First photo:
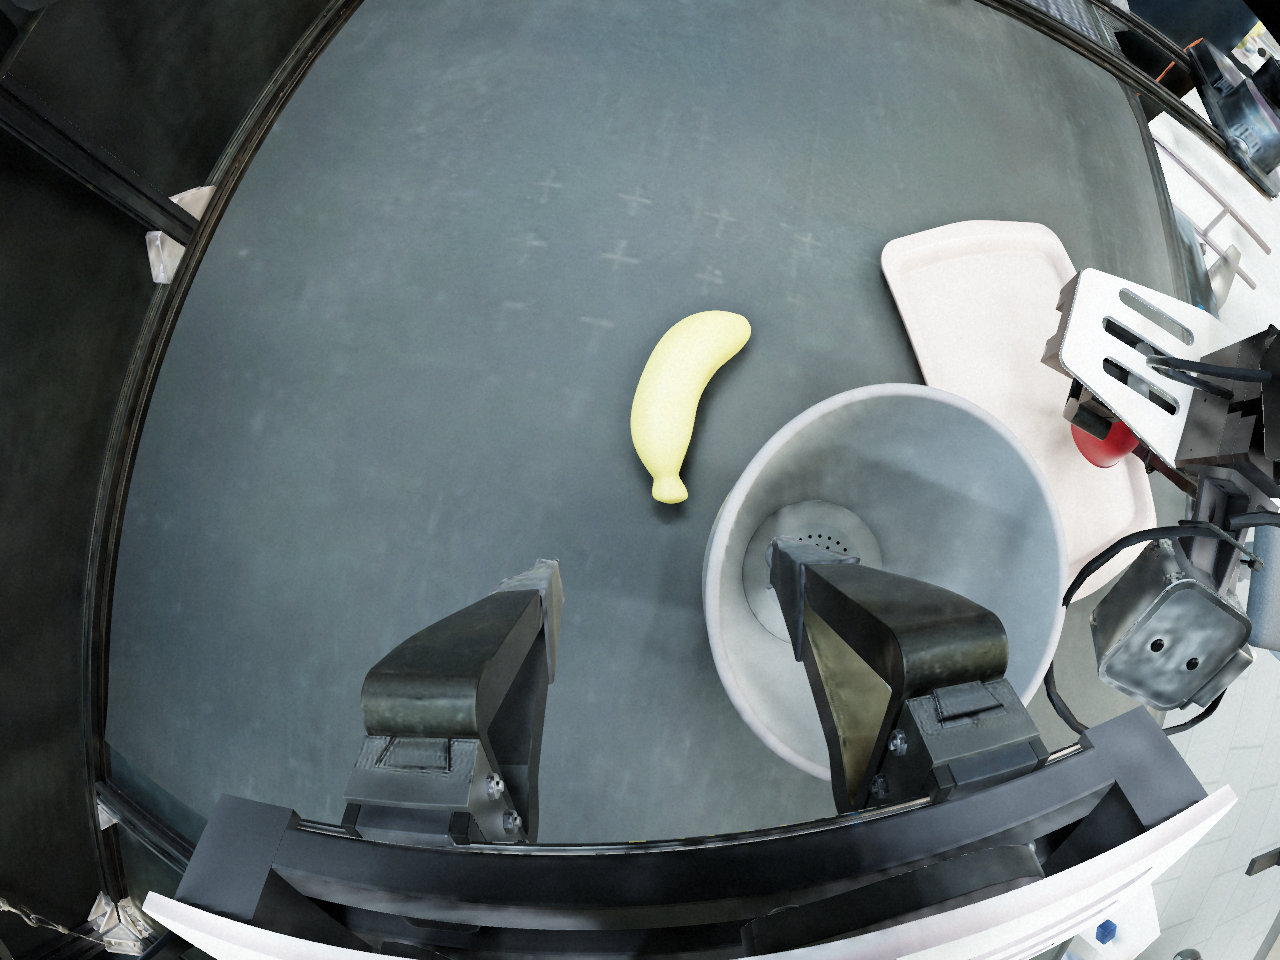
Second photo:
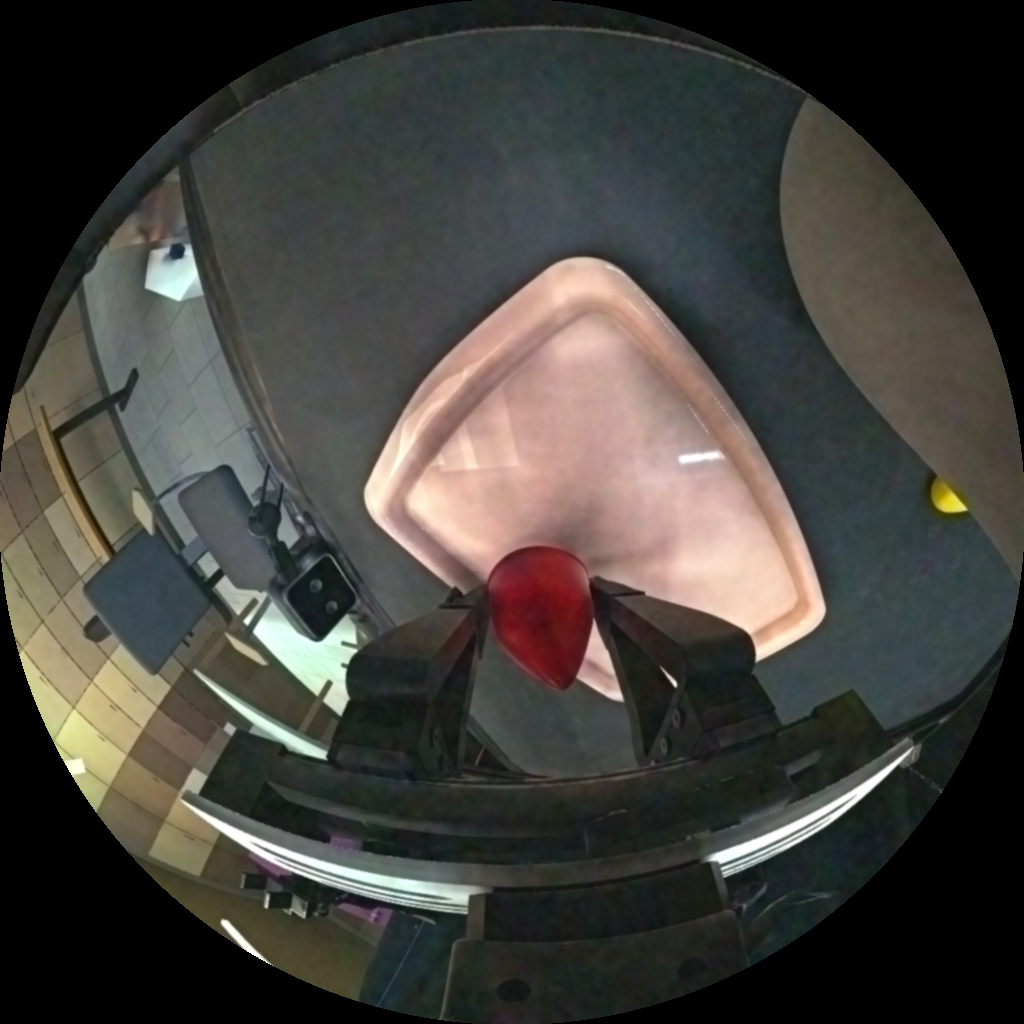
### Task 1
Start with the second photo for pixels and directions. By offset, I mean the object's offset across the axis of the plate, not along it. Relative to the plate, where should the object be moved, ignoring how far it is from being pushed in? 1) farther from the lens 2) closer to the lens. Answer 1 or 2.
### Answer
1

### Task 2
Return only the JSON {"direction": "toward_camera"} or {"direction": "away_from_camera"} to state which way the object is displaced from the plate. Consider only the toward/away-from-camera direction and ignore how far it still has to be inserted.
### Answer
{"direction": "toward_camera"}

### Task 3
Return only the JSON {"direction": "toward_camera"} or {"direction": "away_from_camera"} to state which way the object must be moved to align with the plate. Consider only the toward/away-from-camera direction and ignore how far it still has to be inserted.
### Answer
{"direction": "away_from_camera"}

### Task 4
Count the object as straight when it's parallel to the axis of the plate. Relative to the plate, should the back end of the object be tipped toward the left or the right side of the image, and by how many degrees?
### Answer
Toward the left side, 14 degrees

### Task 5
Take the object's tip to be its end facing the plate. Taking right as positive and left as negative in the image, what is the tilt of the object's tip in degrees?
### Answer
-14°

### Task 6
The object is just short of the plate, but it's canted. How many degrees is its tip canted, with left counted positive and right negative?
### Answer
+14°

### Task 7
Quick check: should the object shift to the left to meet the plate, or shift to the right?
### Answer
It should shift to the right.

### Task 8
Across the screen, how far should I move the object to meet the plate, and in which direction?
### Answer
34.8 mm to the right

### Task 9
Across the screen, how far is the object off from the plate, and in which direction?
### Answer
34.8 mm to the left
